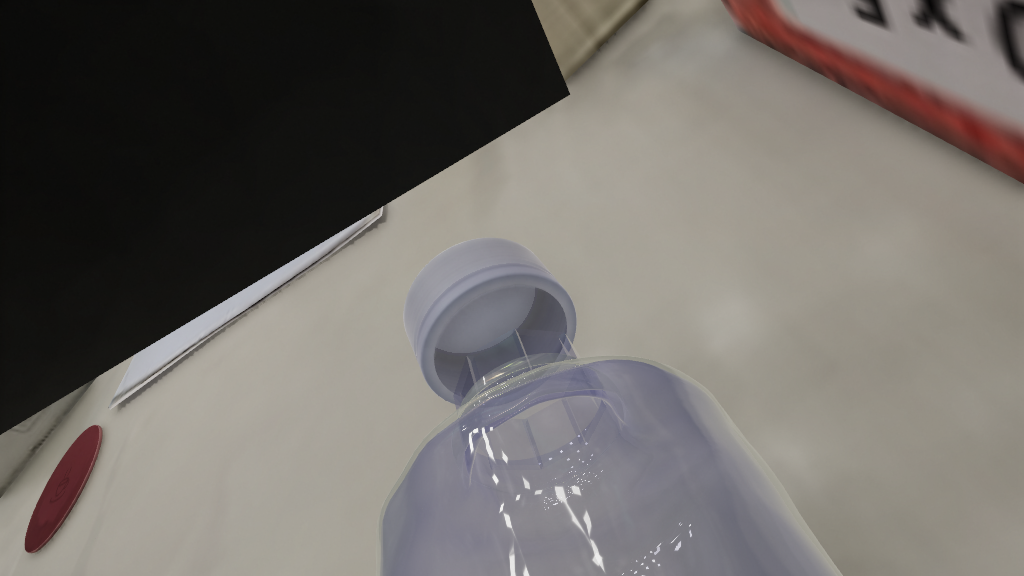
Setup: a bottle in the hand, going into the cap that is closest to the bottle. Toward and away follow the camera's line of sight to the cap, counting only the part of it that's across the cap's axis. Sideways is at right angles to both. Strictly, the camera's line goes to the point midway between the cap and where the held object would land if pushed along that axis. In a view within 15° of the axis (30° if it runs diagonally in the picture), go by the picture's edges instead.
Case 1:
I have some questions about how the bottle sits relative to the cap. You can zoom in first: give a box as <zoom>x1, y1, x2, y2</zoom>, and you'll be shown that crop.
<zoom>310, 216, 670, 576</zoom>
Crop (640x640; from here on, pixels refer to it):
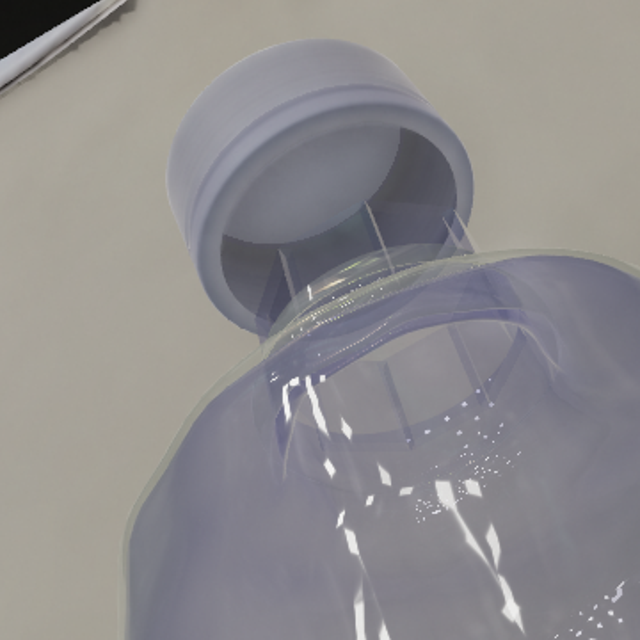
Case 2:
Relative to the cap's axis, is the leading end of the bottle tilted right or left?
Right
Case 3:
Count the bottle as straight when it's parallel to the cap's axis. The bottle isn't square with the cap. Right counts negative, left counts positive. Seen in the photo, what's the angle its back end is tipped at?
9°
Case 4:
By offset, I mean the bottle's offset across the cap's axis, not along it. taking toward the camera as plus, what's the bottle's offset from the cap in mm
-7.0 mm
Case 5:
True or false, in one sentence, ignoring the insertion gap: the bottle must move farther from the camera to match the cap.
False, it must not move farther from the camera.
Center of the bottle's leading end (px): [373, 289]
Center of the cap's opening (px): [342, 230]
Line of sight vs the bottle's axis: 47°
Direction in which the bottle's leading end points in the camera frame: [-0.24, -0.58, 0.78]
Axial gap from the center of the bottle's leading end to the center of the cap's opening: 0.0029 m
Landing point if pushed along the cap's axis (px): [363, 272]
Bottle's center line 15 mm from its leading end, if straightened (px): [435, 391]
